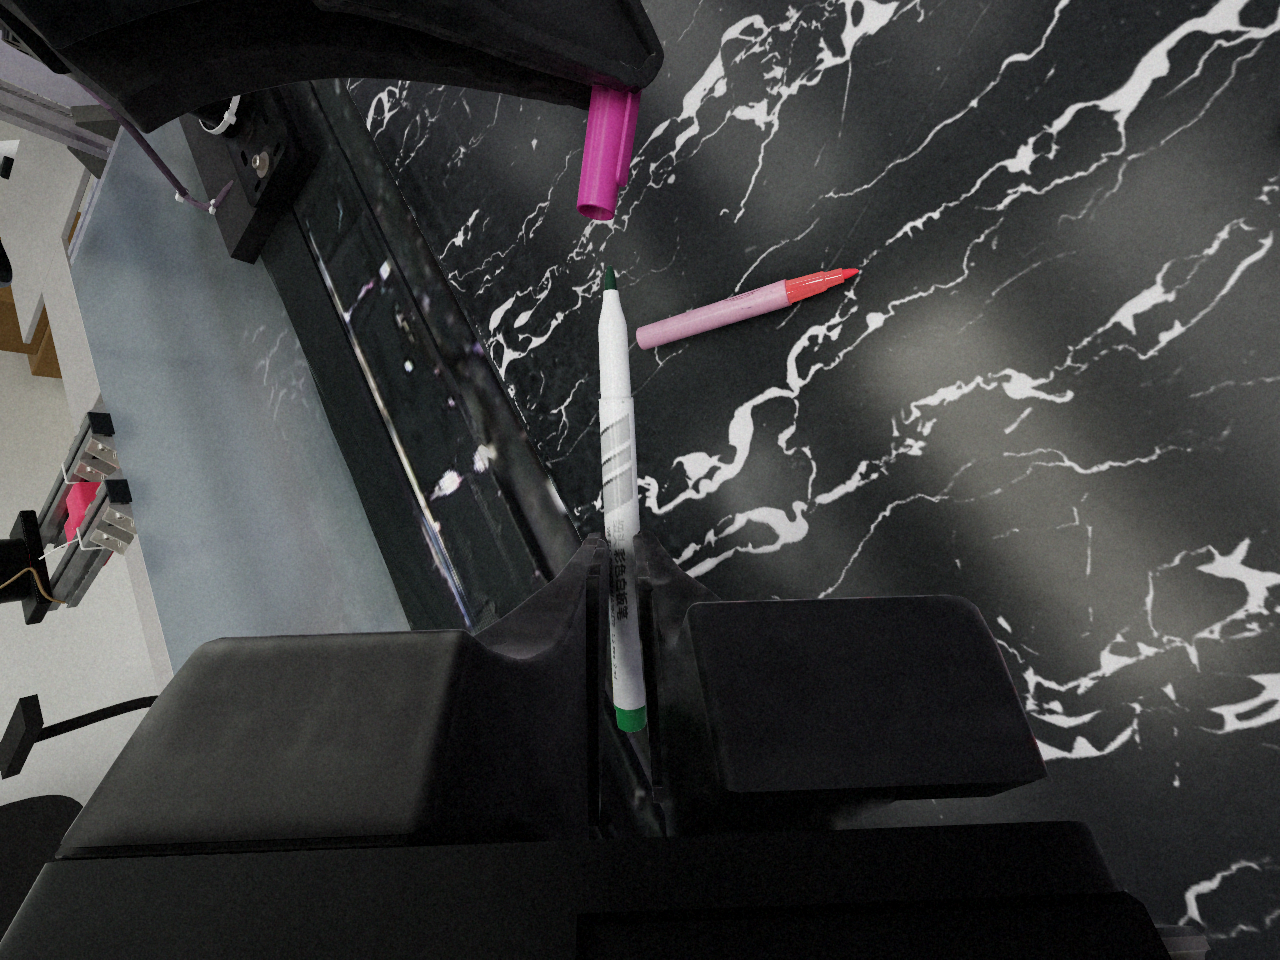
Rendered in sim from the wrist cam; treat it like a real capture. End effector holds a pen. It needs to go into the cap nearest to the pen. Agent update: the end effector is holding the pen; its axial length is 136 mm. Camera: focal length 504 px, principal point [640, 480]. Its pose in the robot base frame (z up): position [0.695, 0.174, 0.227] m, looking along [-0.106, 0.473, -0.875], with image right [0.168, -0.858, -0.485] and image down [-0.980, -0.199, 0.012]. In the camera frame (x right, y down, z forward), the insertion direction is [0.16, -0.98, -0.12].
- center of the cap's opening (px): [595, 212]
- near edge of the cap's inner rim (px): [596, 206]
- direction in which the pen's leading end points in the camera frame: [-0.04, -0.99, -0.13]

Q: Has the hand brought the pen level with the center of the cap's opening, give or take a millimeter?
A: no
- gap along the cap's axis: 14.9 mm
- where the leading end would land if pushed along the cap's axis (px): [618, 209]

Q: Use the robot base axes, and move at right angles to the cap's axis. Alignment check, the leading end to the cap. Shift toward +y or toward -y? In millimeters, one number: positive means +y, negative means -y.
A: 8.4

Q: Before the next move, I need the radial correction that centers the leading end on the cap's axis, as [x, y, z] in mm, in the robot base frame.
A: [0.0, 8.4, -1.3]

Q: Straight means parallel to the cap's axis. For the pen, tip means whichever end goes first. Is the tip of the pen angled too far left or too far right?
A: Too far left

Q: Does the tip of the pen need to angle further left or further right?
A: Further right

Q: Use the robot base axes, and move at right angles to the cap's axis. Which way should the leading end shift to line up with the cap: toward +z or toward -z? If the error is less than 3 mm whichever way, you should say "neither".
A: neither

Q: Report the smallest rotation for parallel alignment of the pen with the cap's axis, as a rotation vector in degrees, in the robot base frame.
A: [0, 6, -10]

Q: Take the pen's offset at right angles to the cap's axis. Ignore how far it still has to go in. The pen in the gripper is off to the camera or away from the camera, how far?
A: To the camera, 6.0 mm.

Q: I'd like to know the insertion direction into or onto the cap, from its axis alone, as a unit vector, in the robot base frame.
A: [1.00, 0.00, 0.01]

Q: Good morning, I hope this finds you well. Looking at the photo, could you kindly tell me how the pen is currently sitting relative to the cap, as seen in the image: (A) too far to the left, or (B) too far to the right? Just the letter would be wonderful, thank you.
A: B

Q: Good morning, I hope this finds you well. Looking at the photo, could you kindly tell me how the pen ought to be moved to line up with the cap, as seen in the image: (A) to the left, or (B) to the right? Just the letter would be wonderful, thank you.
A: A
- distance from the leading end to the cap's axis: 8.5 mm
